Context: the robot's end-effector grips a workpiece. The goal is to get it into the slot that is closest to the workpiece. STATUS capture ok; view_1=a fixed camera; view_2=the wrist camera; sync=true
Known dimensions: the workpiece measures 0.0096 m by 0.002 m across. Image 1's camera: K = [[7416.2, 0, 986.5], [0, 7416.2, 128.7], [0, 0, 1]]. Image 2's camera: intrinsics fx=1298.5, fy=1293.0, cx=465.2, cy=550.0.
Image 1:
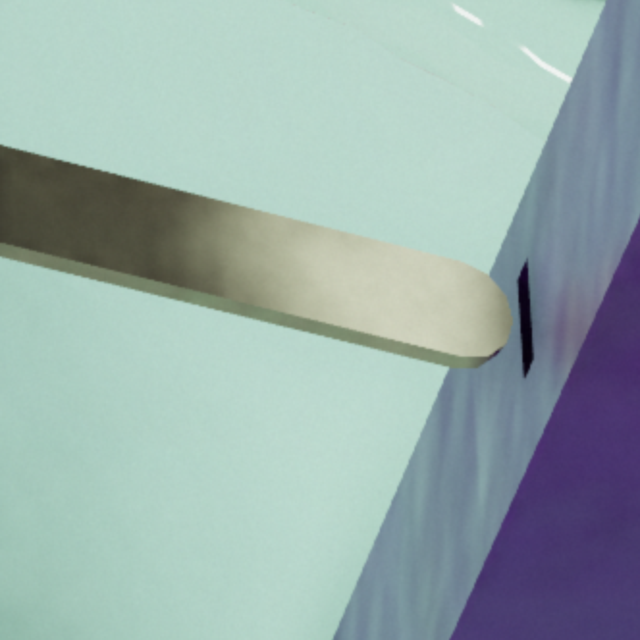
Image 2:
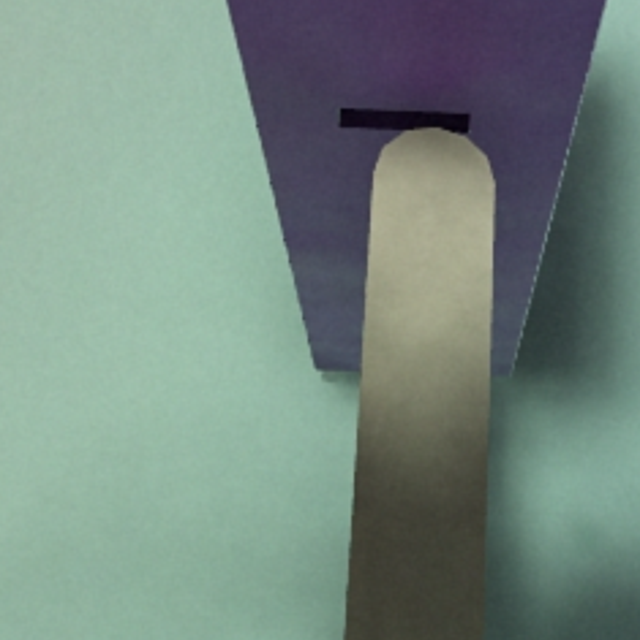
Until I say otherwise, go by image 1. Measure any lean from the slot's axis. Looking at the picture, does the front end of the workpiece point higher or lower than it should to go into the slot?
lower

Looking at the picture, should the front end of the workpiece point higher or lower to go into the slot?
higher

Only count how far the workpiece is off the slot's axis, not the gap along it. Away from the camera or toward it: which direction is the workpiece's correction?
Away from the camera.

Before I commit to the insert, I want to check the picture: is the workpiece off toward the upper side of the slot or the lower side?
It's off toward the lower side in the picture.

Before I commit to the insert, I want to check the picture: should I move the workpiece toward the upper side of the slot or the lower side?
Move it toward the upper side in the picture.

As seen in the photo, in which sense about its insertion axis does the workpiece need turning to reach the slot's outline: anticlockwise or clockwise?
anticlockwise

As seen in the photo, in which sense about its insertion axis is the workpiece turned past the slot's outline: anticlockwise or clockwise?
clockwise

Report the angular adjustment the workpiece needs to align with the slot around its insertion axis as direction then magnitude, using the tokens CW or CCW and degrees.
CCW 5

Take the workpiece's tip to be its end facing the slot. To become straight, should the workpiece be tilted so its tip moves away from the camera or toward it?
It should be tilted so its tip moves toward the camera.

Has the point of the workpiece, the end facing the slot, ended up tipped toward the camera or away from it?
Away from it
